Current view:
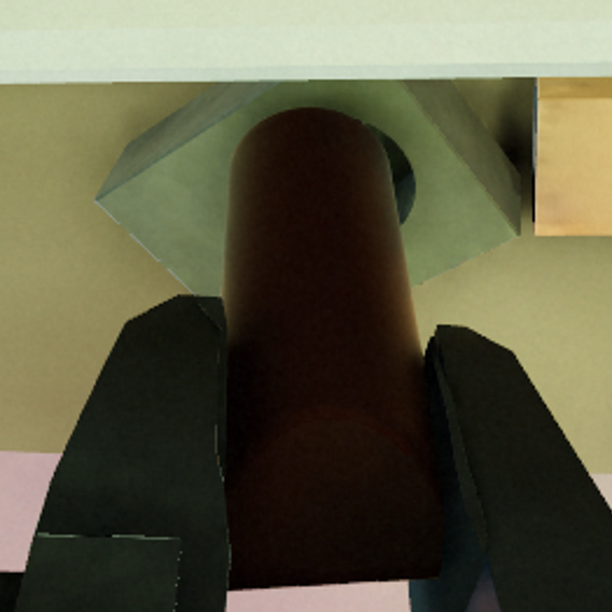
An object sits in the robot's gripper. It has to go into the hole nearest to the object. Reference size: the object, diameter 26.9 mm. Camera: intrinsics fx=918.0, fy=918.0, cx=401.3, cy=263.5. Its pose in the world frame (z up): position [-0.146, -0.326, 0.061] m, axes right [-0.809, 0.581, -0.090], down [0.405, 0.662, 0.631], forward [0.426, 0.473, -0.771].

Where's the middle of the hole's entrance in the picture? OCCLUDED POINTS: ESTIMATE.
(336, 185)

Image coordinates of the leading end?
(310, 175)

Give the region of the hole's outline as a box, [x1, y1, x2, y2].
[256, 114, 415, 248]

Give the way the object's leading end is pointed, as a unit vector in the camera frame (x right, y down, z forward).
[-0.11, -0.64, 0.76]

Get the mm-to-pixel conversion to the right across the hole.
5.7

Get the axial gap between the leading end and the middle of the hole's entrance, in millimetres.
6.0 mm

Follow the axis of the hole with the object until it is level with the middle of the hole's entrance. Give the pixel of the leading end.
(316, 156)

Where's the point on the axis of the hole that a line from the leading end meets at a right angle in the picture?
(330, 205)

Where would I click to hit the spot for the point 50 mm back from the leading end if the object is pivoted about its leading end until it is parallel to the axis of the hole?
(243, 396)

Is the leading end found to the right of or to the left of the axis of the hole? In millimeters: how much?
left, 4.7 mm

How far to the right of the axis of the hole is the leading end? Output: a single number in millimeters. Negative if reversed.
-4.7

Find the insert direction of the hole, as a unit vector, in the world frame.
[0.00, 0.00, -1.00]

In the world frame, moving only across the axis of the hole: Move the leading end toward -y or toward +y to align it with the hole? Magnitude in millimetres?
+y, 6.7 mm

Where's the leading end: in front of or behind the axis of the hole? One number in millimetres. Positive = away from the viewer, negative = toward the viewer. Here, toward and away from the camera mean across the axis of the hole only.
-4.8

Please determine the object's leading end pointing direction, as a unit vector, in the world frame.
[0.15, -0.12, -0.98]

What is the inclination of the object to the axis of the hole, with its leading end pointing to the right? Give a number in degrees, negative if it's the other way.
-11.0

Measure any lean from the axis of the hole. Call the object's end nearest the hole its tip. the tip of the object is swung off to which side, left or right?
left

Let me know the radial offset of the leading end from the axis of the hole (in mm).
6.7 mm
